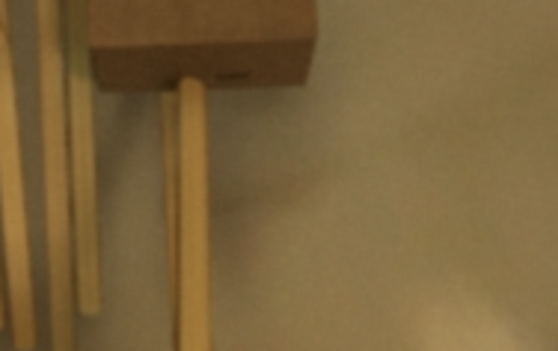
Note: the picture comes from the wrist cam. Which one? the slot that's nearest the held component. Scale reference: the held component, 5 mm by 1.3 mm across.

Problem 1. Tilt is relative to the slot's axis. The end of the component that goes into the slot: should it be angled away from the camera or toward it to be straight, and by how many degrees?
Toward the camera, 25°
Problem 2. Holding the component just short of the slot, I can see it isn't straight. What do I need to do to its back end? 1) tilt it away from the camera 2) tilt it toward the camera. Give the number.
1
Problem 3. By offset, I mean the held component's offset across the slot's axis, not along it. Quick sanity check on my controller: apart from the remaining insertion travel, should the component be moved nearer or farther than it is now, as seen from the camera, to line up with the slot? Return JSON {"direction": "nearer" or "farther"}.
{"direction": "farther"}
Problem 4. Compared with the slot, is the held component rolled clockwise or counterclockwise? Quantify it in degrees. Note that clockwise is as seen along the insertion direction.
Unclear from this view: somewhere between 41 deg clockwise and 8 deg counterclockwise. A closer look or another angle would help.
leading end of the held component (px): (191, 81)
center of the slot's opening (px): (233, 76)
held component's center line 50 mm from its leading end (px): (193, 311)
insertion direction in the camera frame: [-0.03, -0.97, 0.24]
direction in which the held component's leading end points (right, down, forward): [0.01, -0.78, 0.63]
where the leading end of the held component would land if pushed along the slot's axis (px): (190, 67)
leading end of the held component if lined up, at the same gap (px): (233, 90)
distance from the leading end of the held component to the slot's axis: 8.7 mm
